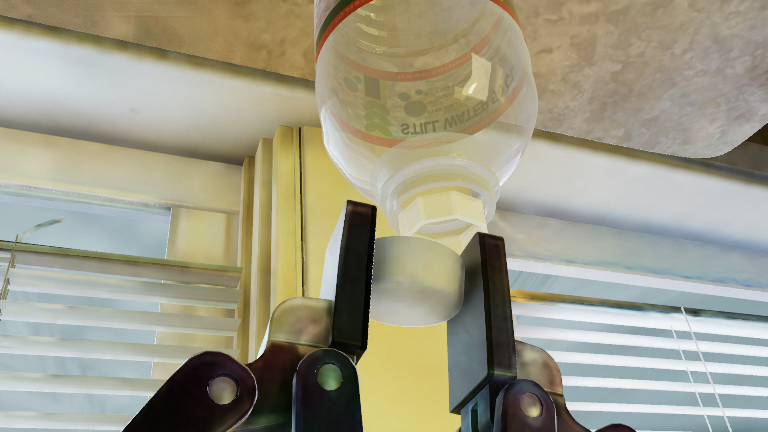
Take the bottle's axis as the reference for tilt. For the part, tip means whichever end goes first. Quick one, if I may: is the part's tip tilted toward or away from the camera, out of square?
Toward
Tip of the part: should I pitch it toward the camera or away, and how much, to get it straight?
Away, 2°
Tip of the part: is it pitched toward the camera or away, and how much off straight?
Toward, 2°
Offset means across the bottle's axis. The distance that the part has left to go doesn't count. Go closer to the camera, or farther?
Farther.
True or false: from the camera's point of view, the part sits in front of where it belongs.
True
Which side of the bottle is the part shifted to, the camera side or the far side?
The camera side, 1.9 mm.
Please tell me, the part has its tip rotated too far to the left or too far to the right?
Too far to the right.
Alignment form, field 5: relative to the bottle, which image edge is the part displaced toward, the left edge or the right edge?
Left edge
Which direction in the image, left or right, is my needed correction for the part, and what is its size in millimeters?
Right, 10.2 mm
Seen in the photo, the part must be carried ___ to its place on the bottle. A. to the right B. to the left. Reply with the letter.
A
